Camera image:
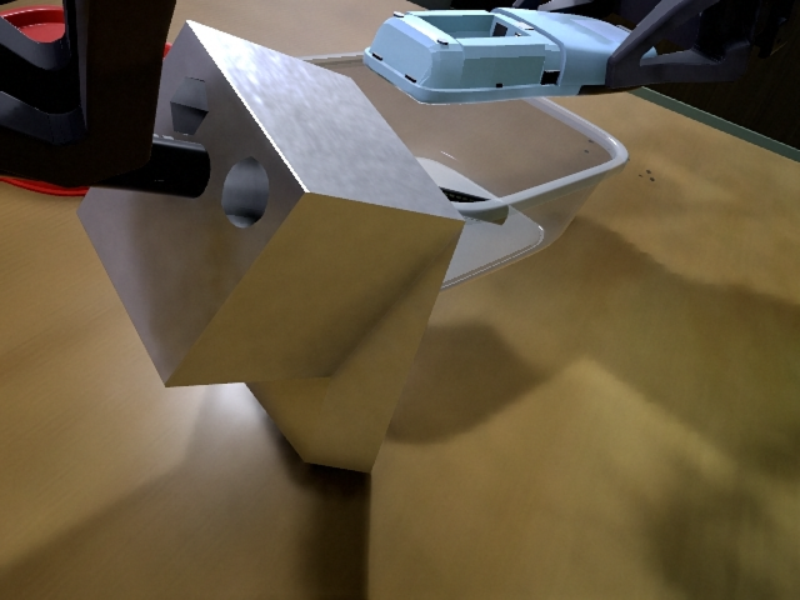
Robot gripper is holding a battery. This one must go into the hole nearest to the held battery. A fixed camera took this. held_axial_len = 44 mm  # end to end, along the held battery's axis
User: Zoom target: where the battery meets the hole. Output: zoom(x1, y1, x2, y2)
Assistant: zoom(130, 100, 350, 320)
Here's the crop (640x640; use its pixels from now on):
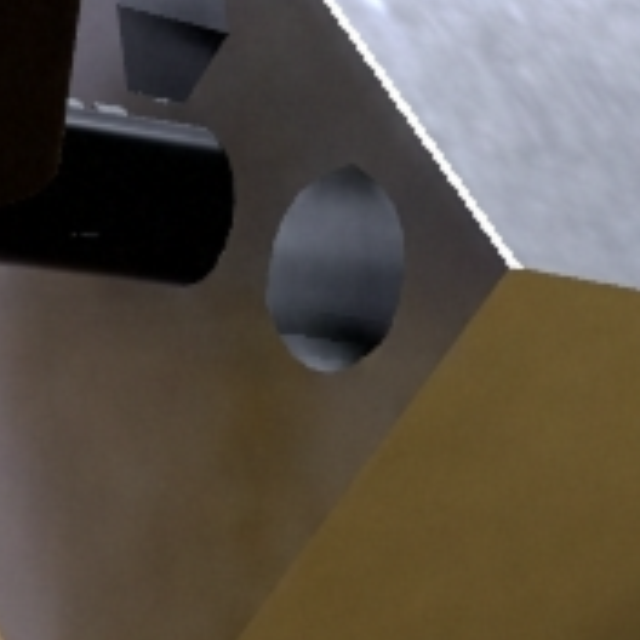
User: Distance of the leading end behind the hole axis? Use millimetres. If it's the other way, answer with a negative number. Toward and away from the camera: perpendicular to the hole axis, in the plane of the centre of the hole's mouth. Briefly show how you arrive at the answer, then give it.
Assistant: Leading end at (212, 210), hole at (334, 269)
Gap along the axis ≈ 4.3 mm
Pushed straight in, it lands at (265, 220)
Its miss has a component of 75.4 px away from the viewer
Scale that way ≈ 10.06 px/mm
Offset = 75.4 / 10.06 = 7.5 mm
=> 7.5
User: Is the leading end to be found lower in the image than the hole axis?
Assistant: no
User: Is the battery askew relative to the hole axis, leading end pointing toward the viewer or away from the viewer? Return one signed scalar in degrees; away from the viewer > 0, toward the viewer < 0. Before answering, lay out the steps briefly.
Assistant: If it were straight, the battery would be seen about 52° from end-on
It's seen about 59° from end-on
Its tail end leans 59 - 52 = 7° away from the viewer, so its leading end points toward the viewer
=> -7
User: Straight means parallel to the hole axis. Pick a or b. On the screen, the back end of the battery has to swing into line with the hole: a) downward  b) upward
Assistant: b
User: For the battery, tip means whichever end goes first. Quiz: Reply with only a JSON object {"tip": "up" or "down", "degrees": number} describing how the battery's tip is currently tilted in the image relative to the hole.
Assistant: {"tip": "up", "degrees": 2}
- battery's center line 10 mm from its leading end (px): (70, 190)
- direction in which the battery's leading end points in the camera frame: [0.71, 0.01, 0.71]
